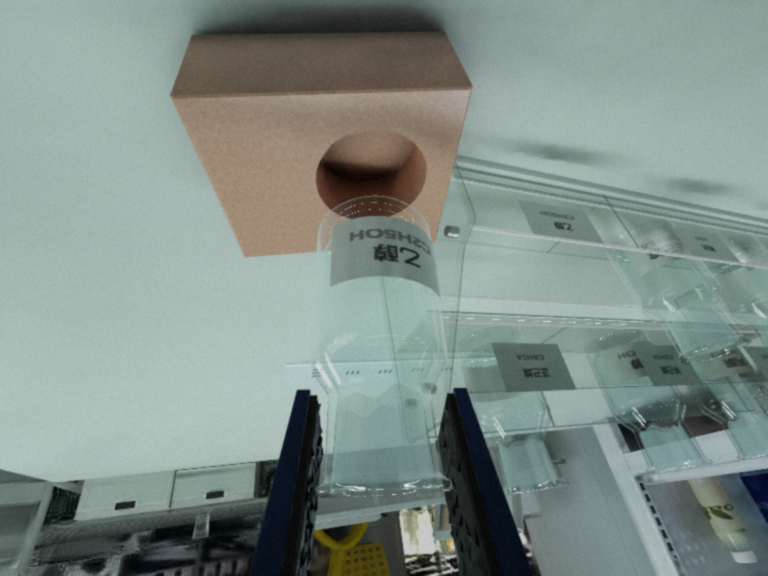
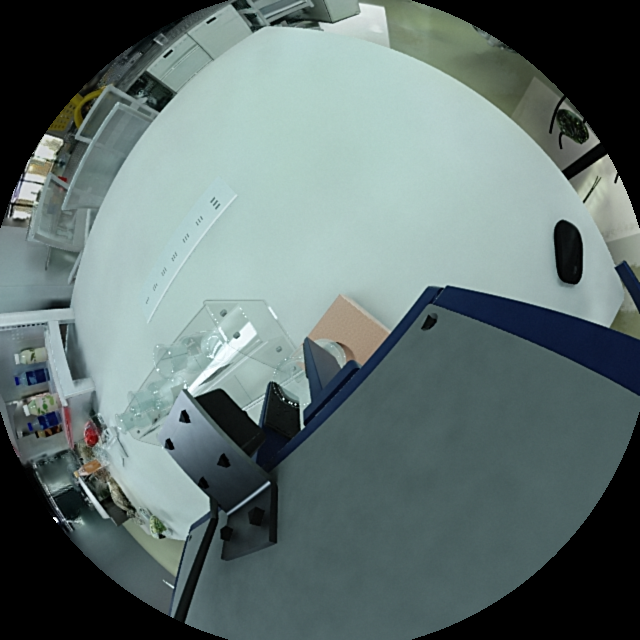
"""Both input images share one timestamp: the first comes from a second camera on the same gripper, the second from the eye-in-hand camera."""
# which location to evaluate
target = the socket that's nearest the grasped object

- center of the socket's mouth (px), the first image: (371, 181)
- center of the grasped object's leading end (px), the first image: (373, 235)
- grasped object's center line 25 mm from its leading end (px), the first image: (375, 288)
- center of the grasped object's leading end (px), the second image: (325, 360)
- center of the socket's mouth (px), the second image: (335, 362)
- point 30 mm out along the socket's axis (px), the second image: (329, 369)
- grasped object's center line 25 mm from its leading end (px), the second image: (319, 364)
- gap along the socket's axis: 20.4 mm
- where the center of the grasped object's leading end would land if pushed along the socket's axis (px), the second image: (329, 355)
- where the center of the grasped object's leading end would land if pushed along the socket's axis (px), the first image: (368, 199)

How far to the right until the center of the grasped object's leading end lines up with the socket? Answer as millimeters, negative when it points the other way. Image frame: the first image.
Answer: 2.6

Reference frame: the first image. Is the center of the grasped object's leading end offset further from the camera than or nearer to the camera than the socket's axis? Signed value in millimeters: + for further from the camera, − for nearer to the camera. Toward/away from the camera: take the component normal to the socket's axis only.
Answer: 9.5

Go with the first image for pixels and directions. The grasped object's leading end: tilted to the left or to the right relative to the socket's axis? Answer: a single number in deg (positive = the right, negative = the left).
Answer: 5

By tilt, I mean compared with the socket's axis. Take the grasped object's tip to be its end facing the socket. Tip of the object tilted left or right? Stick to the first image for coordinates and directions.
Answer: Right

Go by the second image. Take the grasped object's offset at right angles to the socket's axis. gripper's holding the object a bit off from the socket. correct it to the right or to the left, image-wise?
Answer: to the right

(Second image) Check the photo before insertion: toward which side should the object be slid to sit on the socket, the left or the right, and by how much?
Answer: The right, 6.8 mm

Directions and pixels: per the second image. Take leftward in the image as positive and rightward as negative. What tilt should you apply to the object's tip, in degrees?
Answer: -2°
